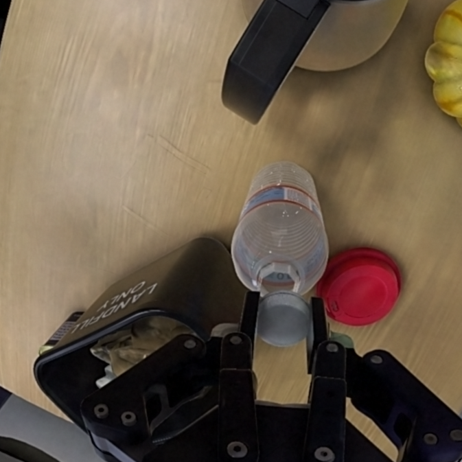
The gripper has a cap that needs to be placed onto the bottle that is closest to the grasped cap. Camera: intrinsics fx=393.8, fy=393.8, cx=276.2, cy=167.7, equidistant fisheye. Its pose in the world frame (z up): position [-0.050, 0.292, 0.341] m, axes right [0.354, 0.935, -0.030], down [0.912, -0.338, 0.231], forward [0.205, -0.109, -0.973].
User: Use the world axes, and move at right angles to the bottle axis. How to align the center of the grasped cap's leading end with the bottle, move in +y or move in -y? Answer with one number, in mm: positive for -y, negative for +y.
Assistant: 1.0
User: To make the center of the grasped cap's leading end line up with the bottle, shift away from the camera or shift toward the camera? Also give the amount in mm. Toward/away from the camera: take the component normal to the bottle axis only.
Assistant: Toward, 5.6 mm
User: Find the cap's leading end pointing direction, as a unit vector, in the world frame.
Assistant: [-0.01, 0.02, -1.00]
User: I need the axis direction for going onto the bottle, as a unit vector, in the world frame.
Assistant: [0.00, 0.00, -1.00]
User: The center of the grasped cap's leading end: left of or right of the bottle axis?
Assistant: Right
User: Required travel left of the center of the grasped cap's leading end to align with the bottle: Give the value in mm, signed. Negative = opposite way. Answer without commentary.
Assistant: 3.3
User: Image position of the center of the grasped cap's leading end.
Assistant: (283, 312)
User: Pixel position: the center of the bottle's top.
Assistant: (277, 287)
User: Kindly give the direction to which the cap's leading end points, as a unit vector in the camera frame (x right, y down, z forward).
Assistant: [0.04, -0.25, 0.97]
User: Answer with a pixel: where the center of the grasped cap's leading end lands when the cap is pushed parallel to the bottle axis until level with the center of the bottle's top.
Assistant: (283, 296)
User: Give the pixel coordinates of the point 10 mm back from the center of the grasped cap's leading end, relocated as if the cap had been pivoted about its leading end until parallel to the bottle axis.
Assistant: (282, 323)
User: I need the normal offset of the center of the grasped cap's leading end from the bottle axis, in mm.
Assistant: 6.5 mm
